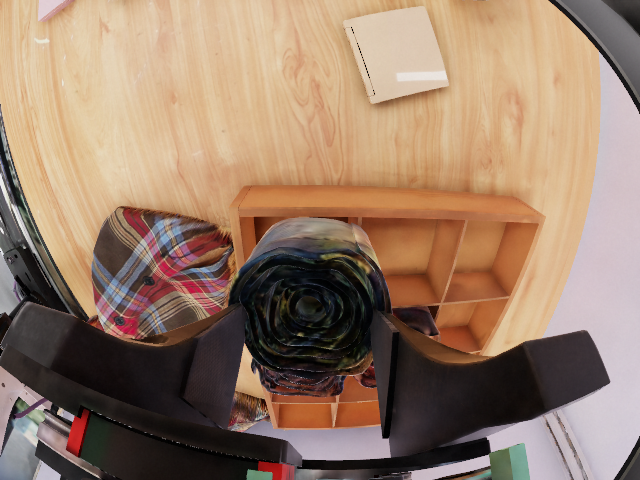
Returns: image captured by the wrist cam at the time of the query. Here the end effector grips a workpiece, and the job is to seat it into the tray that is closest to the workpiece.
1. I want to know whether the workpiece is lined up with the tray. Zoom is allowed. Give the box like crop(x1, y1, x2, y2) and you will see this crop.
crop(180, 160, 440, 420)
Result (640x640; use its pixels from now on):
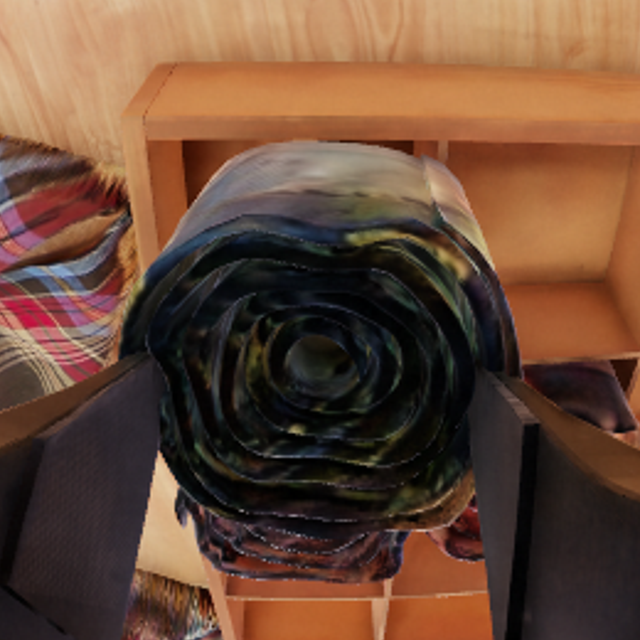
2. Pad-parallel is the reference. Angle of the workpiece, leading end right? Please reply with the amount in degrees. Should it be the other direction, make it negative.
1.0
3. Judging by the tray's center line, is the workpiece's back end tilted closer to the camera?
yes
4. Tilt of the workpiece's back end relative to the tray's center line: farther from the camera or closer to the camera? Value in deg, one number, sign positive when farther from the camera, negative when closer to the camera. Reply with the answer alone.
-9.4
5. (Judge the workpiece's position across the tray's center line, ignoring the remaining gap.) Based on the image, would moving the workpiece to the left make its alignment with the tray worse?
No
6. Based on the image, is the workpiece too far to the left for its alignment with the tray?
No
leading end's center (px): x=334, y=276
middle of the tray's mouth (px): x=293, y=263
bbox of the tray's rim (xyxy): [145, 137, 440, 363]
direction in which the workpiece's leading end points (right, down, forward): [0.04, -0.33, 0.94]
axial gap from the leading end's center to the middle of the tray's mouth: 10 mm
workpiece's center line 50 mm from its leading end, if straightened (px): x=338, y=403
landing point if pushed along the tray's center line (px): x=333, y=256
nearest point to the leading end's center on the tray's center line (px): x=292, y=283
